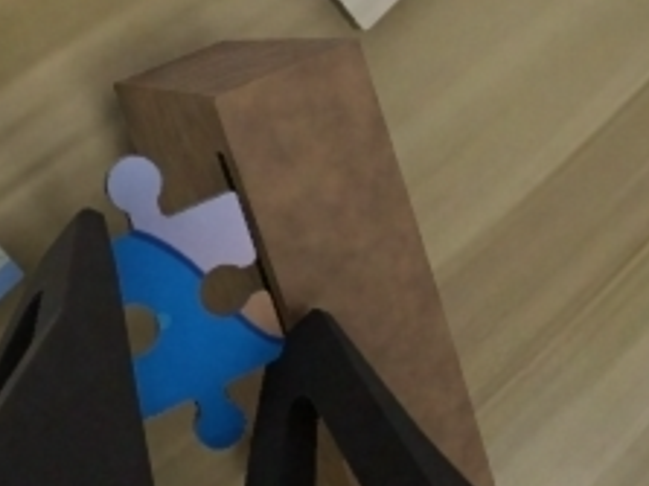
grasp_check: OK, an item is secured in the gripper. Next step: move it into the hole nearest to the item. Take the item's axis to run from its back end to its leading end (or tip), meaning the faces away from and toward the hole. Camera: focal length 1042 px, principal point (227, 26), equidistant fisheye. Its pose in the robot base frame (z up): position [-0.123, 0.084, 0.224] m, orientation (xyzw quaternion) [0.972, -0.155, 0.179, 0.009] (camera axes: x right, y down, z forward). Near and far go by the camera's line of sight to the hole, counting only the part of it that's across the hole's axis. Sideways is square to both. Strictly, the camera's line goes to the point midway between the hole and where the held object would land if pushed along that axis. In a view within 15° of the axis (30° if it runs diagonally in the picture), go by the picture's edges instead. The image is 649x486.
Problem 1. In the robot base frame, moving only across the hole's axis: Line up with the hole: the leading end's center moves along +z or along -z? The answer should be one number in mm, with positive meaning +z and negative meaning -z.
-8.2
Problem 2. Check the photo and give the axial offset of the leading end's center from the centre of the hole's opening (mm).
2.9 mm
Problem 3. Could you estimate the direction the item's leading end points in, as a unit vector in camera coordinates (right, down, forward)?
[0.88, -0.32, 0.35]
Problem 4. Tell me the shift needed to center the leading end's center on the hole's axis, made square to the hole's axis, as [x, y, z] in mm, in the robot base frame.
[0.3, -7.3, -8.2]
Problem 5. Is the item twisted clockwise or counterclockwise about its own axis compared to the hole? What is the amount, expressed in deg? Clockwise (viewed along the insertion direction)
0°
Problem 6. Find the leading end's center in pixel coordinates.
(259, 272)
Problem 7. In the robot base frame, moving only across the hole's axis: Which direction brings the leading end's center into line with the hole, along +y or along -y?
-y
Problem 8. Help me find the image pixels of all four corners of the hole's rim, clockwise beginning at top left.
(215, 151), (223, 153), (320, 425), (311, 418)
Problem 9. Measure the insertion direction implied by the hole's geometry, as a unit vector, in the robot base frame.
[1.00, 0.04, 0.00]
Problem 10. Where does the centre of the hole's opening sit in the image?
(269, 294)
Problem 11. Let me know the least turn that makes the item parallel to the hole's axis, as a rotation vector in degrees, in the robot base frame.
[0, 0, 1]
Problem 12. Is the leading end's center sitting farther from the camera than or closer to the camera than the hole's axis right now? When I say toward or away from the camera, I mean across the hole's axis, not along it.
Closer
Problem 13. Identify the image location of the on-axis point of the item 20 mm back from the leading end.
(150, 321)
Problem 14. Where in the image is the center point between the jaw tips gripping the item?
(191, 285)
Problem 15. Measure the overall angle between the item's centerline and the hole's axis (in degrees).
1°
